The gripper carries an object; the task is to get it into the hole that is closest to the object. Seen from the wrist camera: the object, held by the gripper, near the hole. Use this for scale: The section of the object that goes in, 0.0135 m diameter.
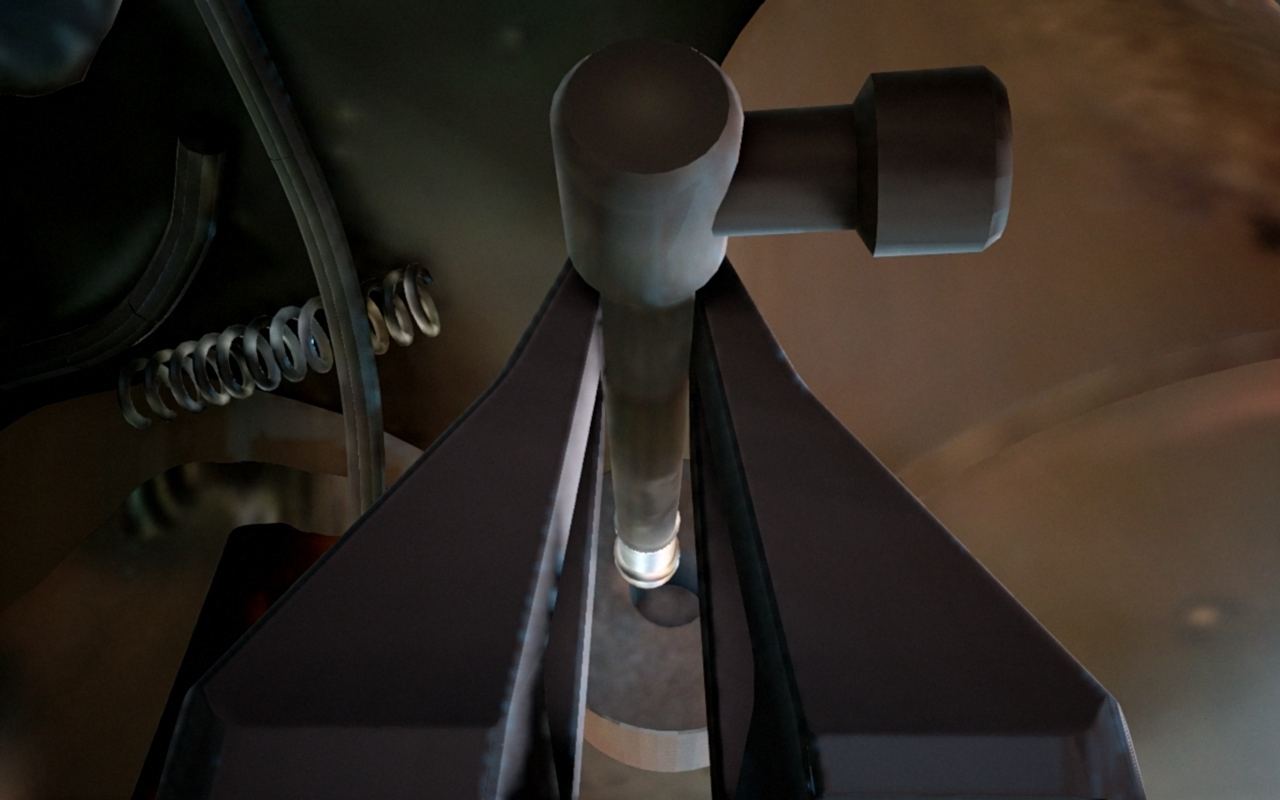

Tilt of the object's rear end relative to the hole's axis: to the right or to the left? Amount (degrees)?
Right, 1°
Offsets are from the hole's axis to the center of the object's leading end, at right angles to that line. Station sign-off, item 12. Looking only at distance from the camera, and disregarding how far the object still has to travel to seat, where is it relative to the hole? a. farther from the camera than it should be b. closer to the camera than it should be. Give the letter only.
a
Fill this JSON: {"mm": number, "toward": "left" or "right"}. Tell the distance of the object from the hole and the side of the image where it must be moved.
{"mm": 5.0, "toward": "right"}
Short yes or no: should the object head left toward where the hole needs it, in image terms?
No
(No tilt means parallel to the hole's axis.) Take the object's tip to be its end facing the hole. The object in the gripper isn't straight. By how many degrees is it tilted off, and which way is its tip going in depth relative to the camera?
6°, tip away from the camera
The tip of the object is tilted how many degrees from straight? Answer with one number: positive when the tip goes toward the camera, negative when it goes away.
-6°
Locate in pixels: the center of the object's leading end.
(646, 559)
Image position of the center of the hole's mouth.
(670, 587)
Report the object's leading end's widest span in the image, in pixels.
61 px
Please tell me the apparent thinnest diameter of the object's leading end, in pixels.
60 px
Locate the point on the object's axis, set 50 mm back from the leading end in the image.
(646, 489)
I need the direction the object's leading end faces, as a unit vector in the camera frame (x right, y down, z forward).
[0.01, 0.37, 0.93]
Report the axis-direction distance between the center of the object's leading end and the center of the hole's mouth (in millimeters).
1.2 mm
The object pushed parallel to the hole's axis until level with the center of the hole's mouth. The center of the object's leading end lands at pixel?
(646, 561)
